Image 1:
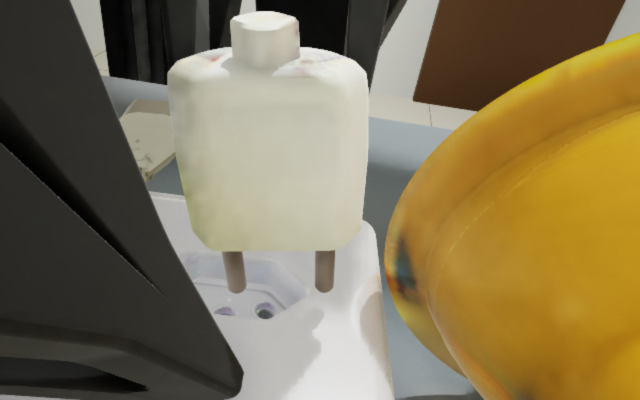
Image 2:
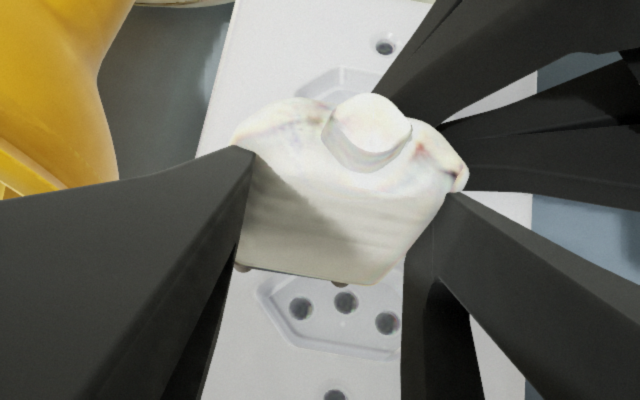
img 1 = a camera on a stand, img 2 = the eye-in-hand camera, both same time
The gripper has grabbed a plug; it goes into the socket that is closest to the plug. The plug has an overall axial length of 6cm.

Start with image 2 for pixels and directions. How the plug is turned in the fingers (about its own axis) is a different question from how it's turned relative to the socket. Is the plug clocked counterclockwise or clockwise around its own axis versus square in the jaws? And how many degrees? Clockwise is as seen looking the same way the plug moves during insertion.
Counterclockwise, 3 degrees

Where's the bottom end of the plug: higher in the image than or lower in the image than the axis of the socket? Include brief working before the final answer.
Lower end at [291, 271], socket at [347, 307]
Gap along the axis ≈ 4.2 mm
Pushed straight in, it lands at [290, 277]
Its miss has a component of 29.2 px up in the image
Scale that way ≈ 4.76 px/mm
Offset = 29.2 / 4.76 = 6.1 mm
=> Higher

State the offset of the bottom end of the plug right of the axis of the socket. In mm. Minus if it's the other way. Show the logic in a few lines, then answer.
Lower end at [291, 271], socket at [347, 307]
Gap along the axis ≈ 4.2 mm
Pushed straight in, it lands at [290, 277]
Its miss has a component of 56.8 px left
Scale that way ≈ 4.82 px/mm
Offset = 56.8 / 4.82 = 11.8 mm
=> -11.8

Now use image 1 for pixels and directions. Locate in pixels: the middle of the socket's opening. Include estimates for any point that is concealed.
[229, 282]

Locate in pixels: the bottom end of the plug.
[281, 288]

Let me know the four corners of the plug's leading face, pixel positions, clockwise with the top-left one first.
[230, 282], [332, 281], [332, 295], [228, 296]

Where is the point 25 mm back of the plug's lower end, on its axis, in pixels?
[275, 204]

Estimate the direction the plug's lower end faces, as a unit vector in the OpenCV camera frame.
[-0.01, 0.78, 0.63]

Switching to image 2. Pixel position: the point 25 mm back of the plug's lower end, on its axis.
[315, 227]

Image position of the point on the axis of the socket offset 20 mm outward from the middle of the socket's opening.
[359, 284]

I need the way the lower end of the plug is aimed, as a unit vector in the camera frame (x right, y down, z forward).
[-0.20, 0.40, 0.90]

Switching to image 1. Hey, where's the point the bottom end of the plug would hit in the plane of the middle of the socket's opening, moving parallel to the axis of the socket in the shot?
[279, 301]
